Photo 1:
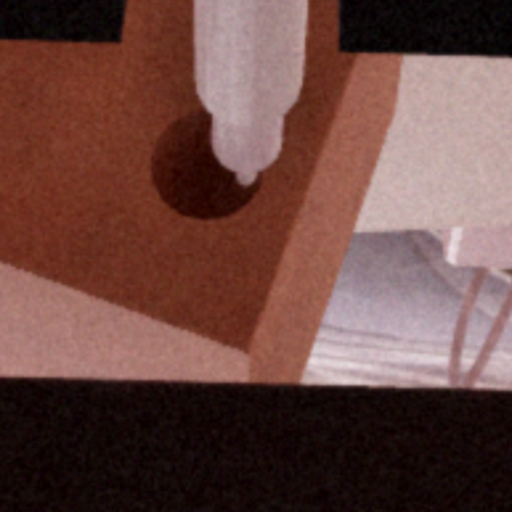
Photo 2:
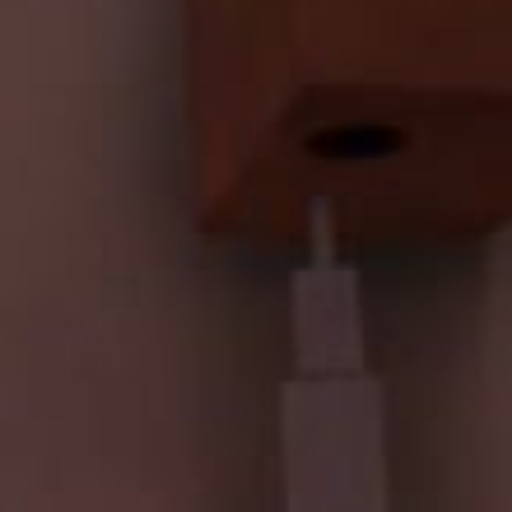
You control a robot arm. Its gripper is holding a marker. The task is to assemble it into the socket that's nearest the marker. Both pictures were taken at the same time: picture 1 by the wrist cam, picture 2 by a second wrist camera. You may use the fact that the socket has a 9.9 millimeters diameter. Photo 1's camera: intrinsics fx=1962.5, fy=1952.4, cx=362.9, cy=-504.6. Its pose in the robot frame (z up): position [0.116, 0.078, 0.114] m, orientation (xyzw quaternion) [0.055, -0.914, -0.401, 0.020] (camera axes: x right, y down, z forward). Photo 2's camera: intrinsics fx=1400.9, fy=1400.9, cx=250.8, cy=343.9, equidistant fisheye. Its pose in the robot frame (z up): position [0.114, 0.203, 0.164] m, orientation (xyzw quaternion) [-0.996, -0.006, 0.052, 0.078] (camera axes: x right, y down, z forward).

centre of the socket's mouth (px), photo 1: [208, 163]
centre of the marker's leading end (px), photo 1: [245, 179]
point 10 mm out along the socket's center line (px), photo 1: [206, 112]
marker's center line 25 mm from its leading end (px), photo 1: [251, 12]
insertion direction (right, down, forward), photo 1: [-0.05, 0.68, 0.74]
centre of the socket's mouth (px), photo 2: [356, 142]
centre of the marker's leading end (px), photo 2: [321, 198]
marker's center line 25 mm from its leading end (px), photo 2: [336, 489]
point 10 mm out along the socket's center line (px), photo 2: [364, 250]
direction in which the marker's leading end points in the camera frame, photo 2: [-0.05, -1.00, 0.08]
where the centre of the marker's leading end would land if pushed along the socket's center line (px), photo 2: [316, 132]
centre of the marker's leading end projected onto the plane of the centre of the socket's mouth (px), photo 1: [245, 209]

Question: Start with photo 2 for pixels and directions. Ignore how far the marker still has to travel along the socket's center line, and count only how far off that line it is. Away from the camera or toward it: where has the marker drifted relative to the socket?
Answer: Toward it

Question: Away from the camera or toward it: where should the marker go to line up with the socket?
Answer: Away from it

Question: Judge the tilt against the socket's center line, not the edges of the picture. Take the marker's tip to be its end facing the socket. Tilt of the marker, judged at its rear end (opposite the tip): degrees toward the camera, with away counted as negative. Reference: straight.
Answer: -4.5°
